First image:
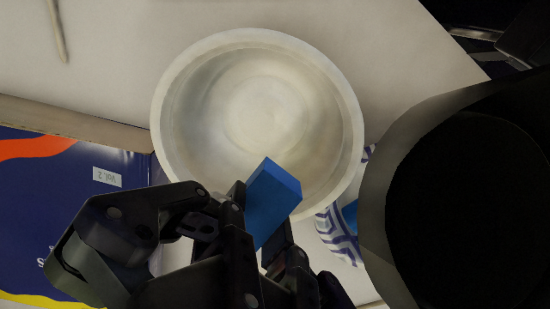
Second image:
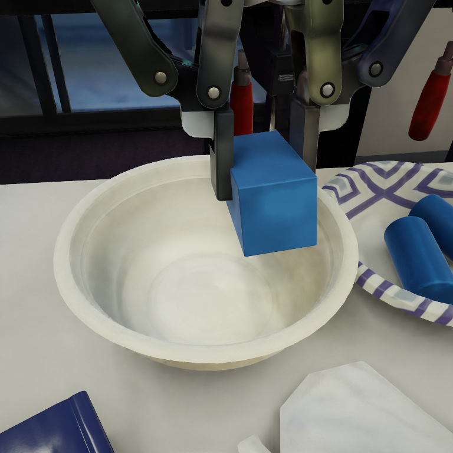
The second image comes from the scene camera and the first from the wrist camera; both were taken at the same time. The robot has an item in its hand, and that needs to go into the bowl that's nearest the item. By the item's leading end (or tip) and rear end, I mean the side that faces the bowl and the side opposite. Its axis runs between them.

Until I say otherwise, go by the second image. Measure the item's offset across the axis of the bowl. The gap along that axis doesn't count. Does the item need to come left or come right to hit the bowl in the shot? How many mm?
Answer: Left, 27.1 mm

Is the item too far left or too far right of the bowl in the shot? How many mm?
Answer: Right, 27.1 mm

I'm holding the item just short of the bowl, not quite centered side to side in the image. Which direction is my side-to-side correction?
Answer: Leftward.

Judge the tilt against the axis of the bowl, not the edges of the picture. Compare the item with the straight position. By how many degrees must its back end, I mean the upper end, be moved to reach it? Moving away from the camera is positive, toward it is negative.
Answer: -10°

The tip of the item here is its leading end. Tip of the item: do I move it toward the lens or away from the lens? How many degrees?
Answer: Away from the lens, 10°

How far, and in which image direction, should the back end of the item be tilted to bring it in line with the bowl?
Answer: 7° to the right

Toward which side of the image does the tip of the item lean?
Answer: Right

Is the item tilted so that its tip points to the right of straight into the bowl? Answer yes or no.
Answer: yes

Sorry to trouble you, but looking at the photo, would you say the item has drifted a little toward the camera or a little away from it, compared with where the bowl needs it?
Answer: toward

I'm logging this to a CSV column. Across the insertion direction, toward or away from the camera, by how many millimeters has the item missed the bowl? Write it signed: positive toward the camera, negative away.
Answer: 17.8

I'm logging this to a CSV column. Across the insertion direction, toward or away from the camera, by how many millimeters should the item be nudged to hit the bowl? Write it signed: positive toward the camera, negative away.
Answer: -17.8
